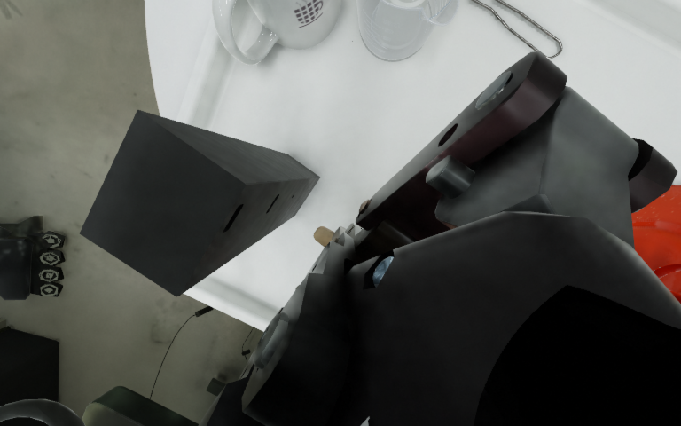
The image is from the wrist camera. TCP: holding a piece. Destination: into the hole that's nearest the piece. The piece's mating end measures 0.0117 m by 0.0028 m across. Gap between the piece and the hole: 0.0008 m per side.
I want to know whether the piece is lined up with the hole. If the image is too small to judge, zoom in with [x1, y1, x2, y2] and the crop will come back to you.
[240, 150, 340, 250]
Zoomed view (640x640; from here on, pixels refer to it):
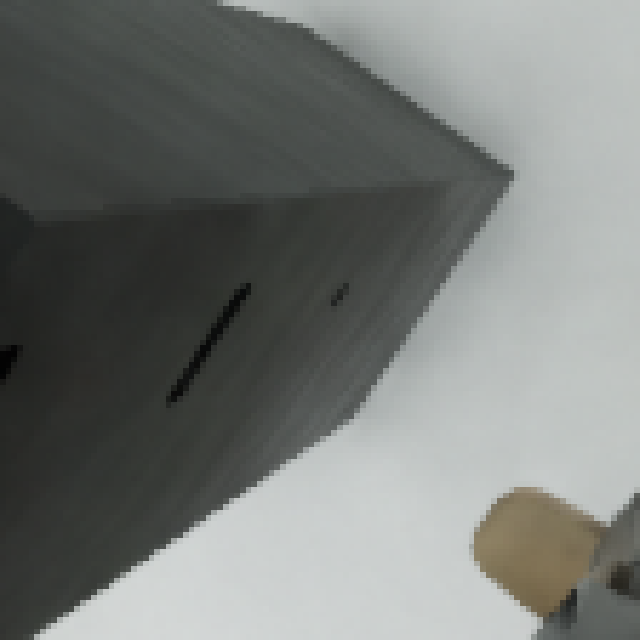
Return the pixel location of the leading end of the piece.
(486, 513)
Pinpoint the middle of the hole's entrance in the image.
(208, 344)
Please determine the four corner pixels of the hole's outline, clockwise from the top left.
(239, 285), (256, 281), (178, 400), (160, 409)
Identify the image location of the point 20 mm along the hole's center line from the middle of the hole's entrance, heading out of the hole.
(397, 473)
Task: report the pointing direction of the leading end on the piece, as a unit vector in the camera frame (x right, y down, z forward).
[-0.81, -0.58, -0.06]
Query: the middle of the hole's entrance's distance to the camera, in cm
13.5 cm
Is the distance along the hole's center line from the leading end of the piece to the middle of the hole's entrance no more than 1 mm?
No
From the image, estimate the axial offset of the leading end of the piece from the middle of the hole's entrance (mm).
28.5 mm
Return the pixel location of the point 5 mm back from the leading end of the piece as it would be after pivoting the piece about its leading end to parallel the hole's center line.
(533, 545)
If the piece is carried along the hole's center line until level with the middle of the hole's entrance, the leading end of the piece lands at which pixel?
(215, 328)
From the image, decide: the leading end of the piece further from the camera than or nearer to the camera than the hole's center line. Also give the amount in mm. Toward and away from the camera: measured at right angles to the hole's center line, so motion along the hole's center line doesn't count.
Hard to tell from this view: probably between 7.0 mm nearer and 3.0 mm further. I'd look again from closer, or from another side.
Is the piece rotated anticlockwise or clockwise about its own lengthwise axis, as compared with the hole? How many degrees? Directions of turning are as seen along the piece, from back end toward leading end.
Anticlockwise, 13 deg
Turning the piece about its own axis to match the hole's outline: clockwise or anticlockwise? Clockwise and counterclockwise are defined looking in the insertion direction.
Clockwise
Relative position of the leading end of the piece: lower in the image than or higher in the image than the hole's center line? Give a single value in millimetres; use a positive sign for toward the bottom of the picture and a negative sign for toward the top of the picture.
-1.5
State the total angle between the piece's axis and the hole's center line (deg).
1 deg
